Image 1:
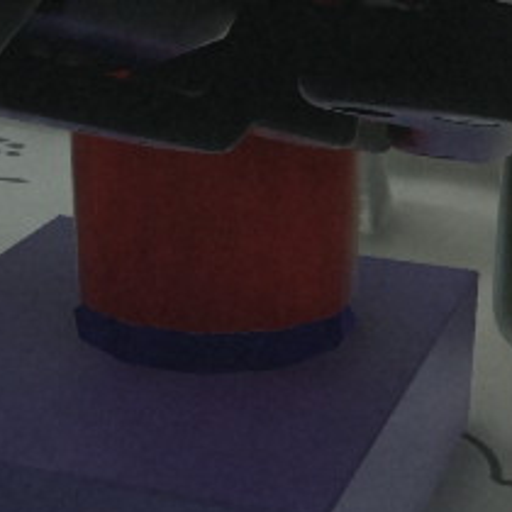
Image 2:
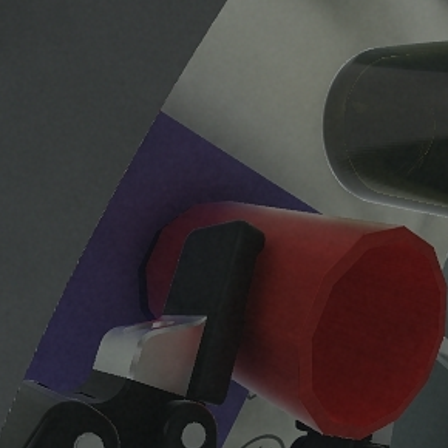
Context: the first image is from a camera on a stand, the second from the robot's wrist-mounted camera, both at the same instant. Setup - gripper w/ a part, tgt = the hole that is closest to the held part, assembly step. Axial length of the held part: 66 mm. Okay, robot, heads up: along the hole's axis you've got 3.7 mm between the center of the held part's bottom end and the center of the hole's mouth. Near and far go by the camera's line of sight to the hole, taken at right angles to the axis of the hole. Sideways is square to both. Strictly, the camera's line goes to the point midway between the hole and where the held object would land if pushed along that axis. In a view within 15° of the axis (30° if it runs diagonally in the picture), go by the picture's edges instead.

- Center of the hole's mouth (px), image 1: [216, 315]
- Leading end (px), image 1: [216, 289]
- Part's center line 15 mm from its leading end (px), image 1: [216, 198]
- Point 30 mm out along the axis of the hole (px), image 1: [212, 132]
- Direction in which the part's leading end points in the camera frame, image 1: [-0.04, 0.91, 0.42]
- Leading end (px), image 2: [214, 275]
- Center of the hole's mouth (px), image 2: [207, 278]
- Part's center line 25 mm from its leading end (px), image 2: [263, 294]
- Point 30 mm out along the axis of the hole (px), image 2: [263, 310]
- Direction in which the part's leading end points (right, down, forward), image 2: [-0.63, -0.03, 0.78]
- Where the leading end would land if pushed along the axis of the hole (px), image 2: [209, 272]
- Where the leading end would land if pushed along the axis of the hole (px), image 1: [217, 310]
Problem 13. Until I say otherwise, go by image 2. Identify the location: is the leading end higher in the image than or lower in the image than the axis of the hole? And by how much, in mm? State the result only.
2 mm higher
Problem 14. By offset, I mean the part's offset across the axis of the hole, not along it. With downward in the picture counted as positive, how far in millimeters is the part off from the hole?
-2 mm
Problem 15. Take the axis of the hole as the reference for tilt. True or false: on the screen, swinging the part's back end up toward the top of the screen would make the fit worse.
True
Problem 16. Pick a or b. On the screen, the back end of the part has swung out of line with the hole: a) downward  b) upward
b
